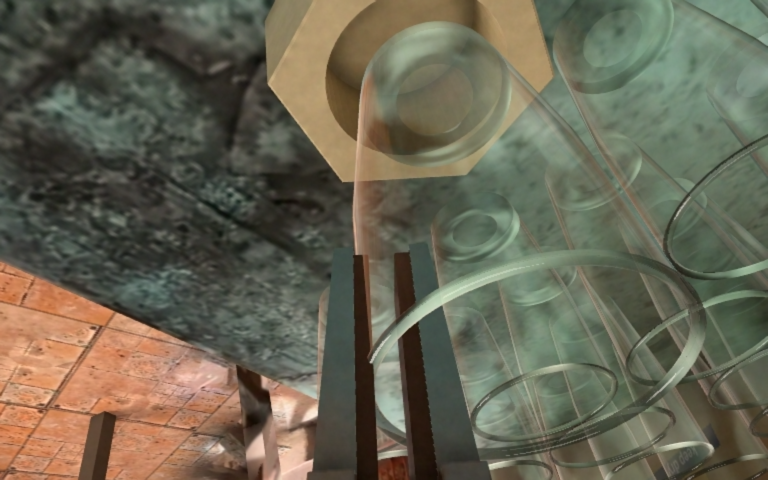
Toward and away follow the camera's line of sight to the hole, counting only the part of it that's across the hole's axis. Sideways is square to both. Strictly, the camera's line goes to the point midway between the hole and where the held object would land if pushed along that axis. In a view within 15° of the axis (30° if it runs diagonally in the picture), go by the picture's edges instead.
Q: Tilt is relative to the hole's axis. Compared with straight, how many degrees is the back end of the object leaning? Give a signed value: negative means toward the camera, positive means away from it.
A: -5°
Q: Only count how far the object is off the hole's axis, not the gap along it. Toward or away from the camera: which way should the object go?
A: Toward the camera
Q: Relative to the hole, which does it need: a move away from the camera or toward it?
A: toward
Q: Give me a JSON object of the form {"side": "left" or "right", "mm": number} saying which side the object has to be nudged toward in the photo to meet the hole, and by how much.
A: {"side": "left", "mm": 2.6}
